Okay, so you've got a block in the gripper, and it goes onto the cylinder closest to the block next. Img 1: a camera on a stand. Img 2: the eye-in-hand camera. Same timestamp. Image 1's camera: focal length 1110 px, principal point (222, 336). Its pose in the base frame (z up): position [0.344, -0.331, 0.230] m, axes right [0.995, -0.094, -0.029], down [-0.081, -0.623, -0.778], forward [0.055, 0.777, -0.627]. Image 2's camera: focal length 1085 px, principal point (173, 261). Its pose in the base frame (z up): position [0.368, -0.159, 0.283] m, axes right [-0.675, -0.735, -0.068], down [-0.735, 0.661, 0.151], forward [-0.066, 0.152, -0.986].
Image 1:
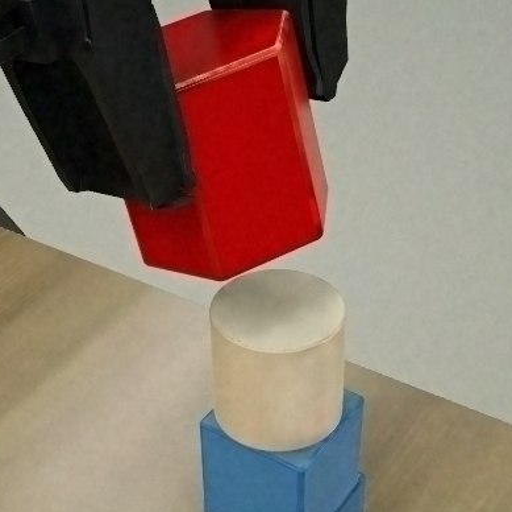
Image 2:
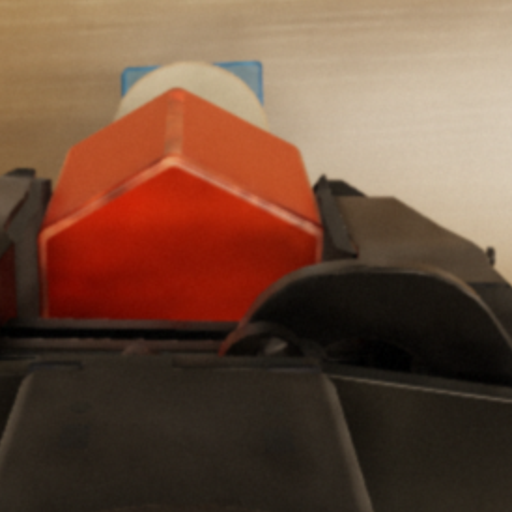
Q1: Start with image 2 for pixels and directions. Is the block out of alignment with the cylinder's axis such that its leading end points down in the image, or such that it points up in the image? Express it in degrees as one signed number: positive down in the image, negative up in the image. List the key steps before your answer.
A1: Leading end at (182, 210)
30 mm back along its center line: (178, 280)
If it were straight, that would be at (169, 233)
The difference has a component of 47.9 px down in the image
At about 7.04 px/mm, that's 47.9 / 7.04 = 6.8 mm
Its back end leans asin(6.8 / 30) = 13° that way, so its leading end points up in the image
=> -13
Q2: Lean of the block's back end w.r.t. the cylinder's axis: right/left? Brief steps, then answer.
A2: Leading end at (182, 210)
30 mm back along its center line: (178, 280)
If it were straight, that would be at (169, 233)
The difference has a component of 8.7 px right
At about 7.1 px/mm, that's 8.7 / 7.1 = 1.2 mm
Its back end leans asin(1.2 / 30) = 2° that way, so its leading end points left
=> Right
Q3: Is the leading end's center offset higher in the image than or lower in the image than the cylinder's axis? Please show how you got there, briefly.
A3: Leading end at (182, 210), cylinder at (189, 143)
Gap along the axis ≈ 15.8 mm
Pushed straight on, it lands at (187, 201)
Its miss has a component of 57.8 px down in the image
Scale that way ≈ 5.54 px/mm
Offset = 57.8 / 5.54 = 10.4 mm
=> Lower
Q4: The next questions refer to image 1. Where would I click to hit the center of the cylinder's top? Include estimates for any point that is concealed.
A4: (278, 307)
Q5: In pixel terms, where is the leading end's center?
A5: (237, 228)
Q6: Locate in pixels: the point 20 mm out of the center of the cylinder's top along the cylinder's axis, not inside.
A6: (278, 228)
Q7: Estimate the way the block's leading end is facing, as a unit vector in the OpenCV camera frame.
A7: [0.23, 0.82, 0.52]
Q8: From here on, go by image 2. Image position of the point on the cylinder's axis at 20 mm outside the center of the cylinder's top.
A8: (182, 149)
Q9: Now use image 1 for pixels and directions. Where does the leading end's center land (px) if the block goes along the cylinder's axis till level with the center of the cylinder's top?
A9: (239, 290)
